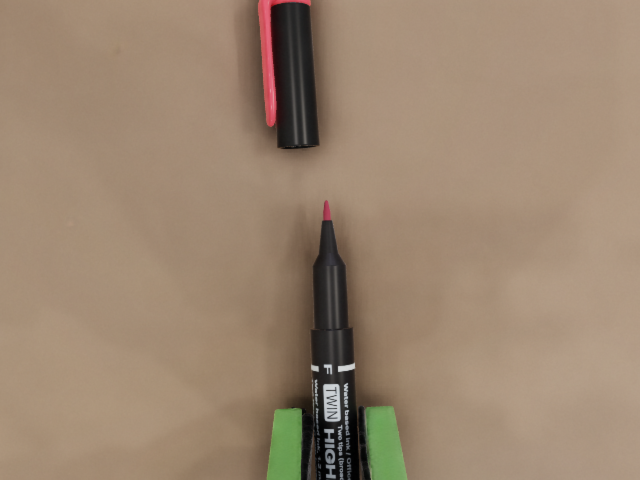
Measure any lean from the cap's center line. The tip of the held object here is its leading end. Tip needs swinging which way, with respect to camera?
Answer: Toward the camera.
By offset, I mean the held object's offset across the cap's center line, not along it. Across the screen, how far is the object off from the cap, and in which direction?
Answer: 6.1 mm to the right
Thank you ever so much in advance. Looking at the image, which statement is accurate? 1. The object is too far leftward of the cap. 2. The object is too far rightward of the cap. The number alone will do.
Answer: 2
